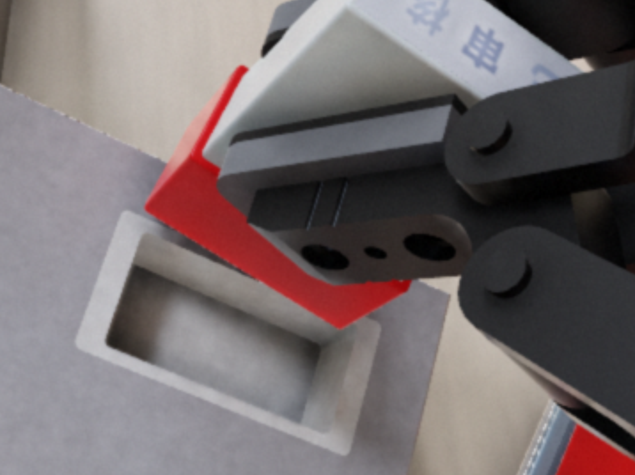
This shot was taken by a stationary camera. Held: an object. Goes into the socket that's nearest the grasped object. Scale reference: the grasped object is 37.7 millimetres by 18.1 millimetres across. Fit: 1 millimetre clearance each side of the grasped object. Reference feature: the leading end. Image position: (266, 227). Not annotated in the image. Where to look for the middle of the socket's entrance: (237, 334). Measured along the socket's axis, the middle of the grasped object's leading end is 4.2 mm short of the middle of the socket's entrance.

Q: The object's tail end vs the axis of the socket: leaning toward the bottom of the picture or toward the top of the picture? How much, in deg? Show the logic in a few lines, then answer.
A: Leading end at (266, 227)
50 mm back along its center line: (418, 98)
If it were straight, that would be at (422, 103)
The difference has a component of 3.6 px toward the top of the picture
At about 7.14 px/mm, that's 3.6 / 7.14 = 0.5 mm
Its tail end leans asin(0.5 / 50) = 1° that way, so its leading end points toward the bottom of the picture
=> Up, 1°
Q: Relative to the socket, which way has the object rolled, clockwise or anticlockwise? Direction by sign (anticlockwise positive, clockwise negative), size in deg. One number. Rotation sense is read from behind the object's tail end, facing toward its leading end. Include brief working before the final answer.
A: Across its leading end, its midline runs from (166, 165) to (361, 286)
Matched to the socket, that would run from (159, 179) to (366, 272)
So it's rolled about 9° clockwise
=> -9
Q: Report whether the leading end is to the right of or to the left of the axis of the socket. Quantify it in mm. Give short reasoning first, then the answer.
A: Leading end at (266, 227), socket at (237, 334)
Gap along the axis ≈ 4.2 mm
Pushed straight in, it lands at (256, 235)
Its miss has a component of 16.9 px to the right
Scale that way ≈ 5.78 px/mm
Offset = 16.9 / 5.78 = 2.9 mm
=> Right, 2.9 mm
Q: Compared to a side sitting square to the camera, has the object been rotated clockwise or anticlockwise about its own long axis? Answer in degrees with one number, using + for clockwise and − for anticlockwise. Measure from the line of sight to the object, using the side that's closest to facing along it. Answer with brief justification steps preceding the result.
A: Across its leading end, its midline runs from (166, 165) to (361, 286)
Square to the camera, that would run from (190, 137) to (340, 315)
So it's rolled about 21° anticlockwise
=> -21
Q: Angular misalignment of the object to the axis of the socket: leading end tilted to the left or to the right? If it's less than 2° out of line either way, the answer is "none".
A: none
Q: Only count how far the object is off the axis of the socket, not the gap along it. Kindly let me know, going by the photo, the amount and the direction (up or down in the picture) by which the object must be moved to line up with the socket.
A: Down, 17.3 mm
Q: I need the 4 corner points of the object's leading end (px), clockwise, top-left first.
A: (190, 122), (380, 243), (341, 332), (141, 209)
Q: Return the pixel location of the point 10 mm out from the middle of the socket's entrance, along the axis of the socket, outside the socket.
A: (262, 318)
